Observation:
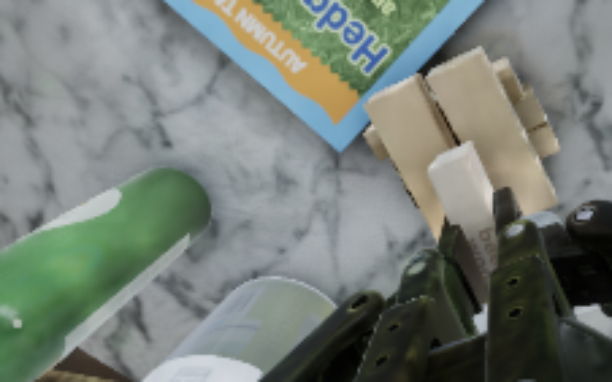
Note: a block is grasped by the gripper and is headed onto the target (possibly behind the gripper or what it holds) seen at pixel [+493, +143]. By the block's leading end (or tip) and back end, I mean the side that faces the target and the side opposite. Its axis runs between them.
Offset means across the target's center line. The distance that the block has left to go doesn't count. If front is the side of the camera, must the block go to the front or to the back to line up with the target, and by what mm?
To the front, 31 mm.
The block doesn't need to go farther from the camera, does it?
No, it doesn't.
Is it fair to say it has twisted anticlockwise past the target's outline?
No
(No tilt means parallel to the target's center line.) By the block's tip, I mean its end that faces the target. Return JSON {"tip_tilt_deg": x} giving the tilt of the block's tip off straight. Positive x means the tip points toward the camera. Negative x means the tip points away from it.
{"tip_tilt_deg": -12.7}
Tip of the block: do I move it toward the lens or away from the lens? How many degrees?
Toward the lens, 12.7°
